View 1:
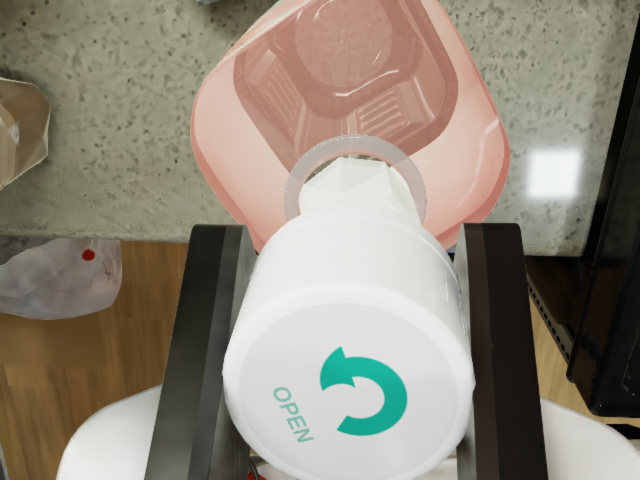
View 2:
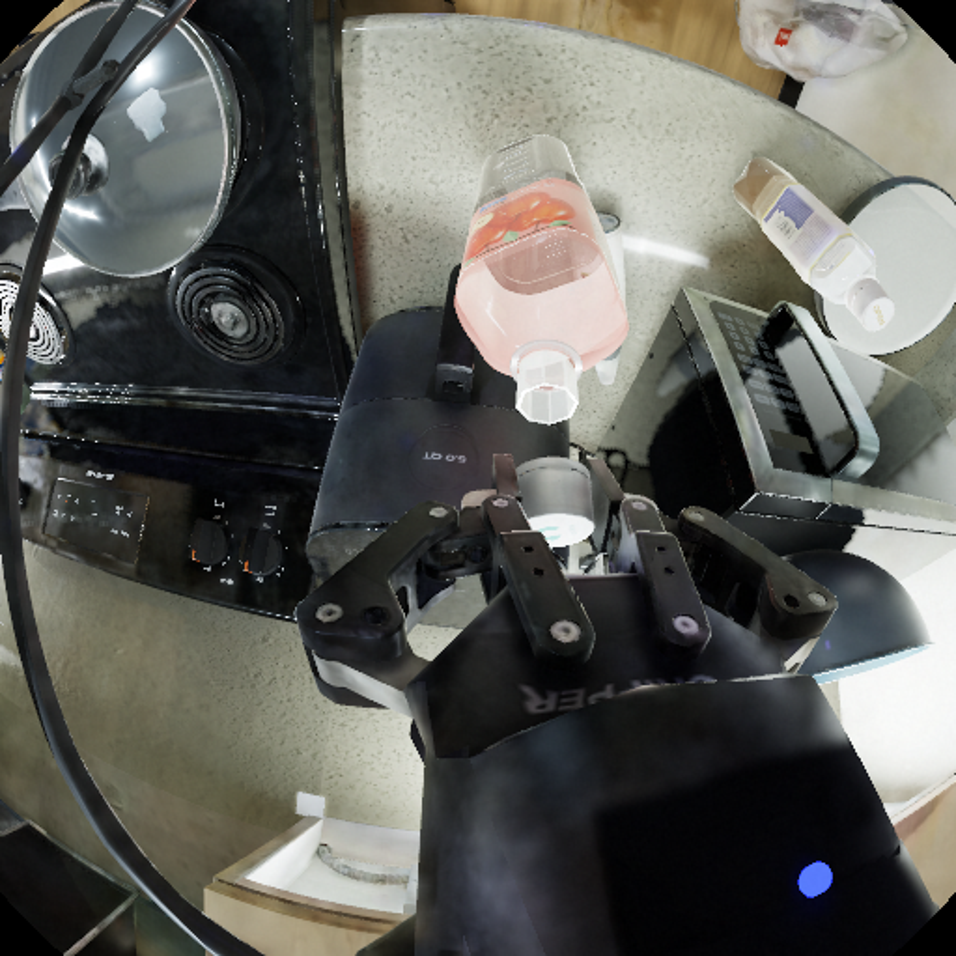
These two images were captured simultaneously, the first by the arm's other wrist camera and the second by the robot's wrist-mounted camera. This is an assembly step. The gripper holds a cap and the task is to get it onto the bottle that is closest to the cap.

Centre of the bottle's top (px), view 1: x=359, y=247
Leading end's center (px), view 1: x=354, y=300
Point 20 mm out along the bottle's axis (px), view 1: x=362, y=298
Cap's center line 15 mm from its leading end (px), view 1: x=349, y=359
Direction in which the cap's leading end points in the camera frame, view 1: [0.09, -0.42, 0.90]
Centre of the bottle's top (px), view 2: x=547, y=404
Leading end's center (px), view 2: x=549, y=478
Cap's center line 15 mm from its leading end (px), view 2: x=552, y=513
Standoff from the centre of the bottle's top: 32.2 mm
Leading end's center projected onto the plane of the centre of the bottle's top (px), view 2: x=548, y=415
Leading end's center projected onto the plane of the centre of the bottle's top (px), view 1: x=350, y=216
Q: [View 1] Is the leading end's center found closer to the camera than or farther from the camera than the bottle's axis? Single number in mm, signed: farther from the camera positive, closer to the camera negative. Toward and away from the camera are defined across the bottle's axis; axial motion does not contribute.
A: -6.8
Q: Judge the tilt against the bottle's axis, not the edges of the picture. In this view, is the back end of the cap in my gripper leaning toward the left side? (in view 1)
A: Yes
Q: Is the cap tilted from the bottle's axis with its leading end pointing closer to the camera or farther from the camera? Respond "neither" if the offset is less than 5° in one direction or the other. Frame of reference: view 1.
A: neither
